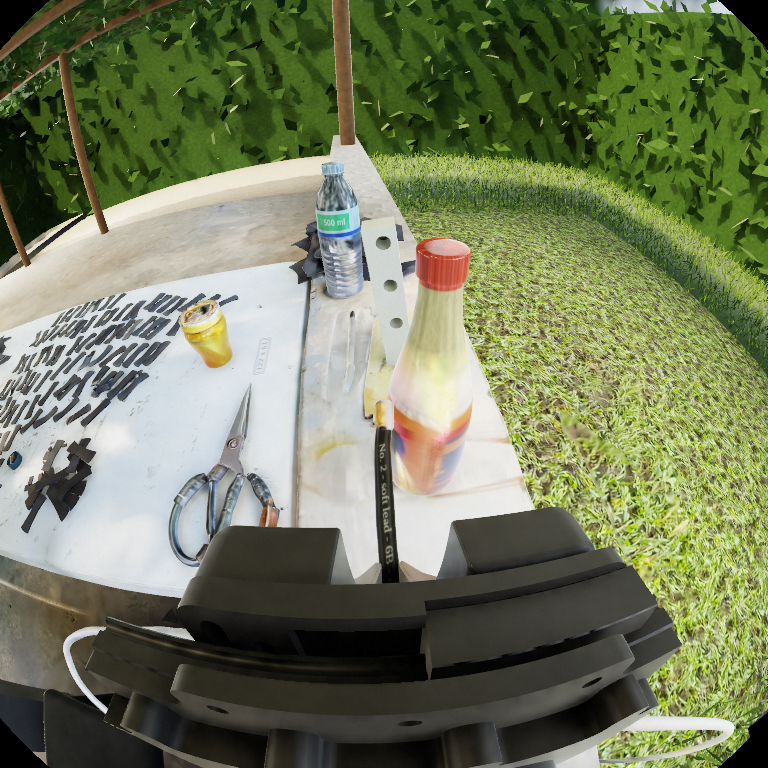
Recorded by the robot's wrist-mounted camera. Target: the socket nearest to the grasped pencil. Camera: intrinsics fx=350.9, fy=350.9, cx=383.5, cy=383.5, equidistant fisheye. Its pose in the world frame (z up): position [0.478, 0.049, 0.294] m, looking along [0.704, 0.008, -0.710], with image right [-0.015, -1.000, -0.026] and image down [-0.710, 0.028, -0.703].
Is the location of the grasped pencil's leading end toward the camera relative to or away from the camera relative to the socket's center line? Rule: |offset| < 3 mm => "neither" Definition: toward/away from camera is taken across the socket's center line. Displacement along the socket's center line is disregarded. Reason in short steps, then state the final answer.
Leading end at (384, 405), socket at (390, 285)
Gap along the axis ≈ 153.3 mm
Pushed straight in, it lands at (381, 285)
Its miss has a component of 0.4 px toward the camera
Scale that way ≈ 0.89 px/mm
Offset = 0.4 / 0.89 = 0.4 mm
Answer: neither

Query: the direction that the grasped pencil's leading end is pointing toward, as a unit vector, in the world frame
[1.00, 0.02, -0.06]

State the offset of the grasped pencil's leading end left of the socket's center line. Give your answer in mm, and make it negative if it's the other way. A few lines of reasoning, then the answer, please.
Leading end at (384, 405), socket at (390, 285)
Gap along the axis ≈ 153.3 mm
Pushed straight in, it lands at (381, 285)
Its miss has a component of 8.4 px left
Scale that way ≈ 1.03 px/mm
Offset = 8.4 / 1.03 = 8.2 mm
Answer: 8.2

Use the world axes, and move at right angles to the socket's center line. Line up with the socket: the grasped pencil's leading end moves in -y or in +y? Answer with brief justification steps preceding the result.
Move right ≈ 8.2 mm, along [0.00, -1.00, 0.01]
Move away from the camera ≈ 0.4 mm, along [0.00, -0.01, -1.00]
y: 8.2 × -1.0 + 0.4 × -0.01 = -8.2 mm
Answer: -y

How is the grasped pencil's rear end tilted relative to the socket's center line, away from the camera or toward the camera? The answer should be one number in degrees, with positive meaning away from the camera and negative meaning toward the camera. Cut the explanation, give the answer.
-3

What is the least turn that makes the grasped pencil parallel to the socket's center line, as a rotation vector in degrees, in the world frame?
[0, -3, -1]

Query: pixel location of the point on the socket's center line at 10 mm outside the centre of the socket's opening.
(390, 290)

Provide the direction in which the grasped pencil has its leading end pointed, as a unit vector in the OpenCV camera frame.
[-0.03, -0.67, 0.74]
